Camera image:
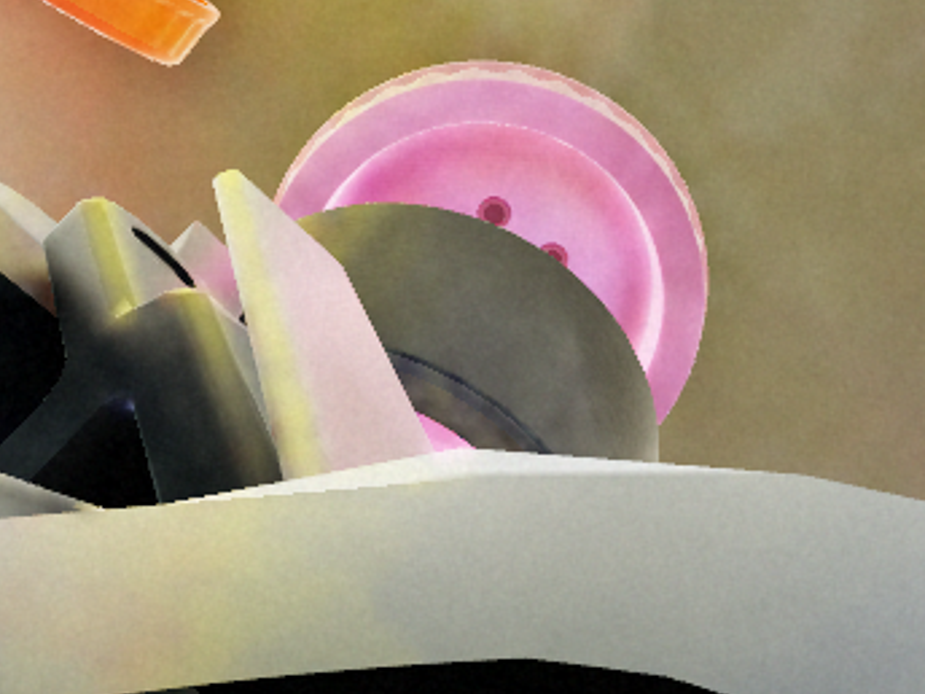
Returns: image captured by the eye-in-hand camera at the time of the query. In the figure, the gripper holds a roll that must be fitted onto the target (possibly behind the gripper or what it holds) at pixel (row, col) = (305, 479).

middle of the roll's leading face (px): [415, 424]
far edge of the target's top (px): [445, 510]
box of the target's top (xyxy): [258, 82, 703, 513]
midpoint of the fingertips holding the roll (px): [340, 525]
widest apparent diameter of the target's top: 449 px
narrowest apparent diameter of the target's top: 429 px
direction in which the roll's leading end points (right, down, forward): [0.24, -0.47, 0.85]
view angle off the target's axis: 16°
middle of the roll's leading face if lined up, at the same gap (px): [467, 402]
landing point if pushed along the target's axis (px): [435, 324]
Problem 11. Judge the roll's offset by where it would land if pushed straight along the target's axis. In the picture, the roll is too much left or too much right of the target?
Too much left
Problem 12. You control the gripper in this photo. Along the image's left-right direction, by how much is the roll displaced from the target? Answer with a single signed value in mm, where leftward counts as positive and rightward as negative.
+4.5 mm
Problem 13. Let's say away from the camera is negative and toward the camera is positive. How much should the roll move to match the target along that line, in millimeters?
+3.0 mm
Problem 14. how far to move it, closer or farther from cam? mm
closer, 3.0 mm
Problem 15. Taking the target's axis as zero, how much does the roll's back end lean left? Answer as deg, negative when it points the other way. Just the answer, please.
9
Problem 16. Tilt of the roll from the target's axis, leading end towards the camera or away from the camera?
towards
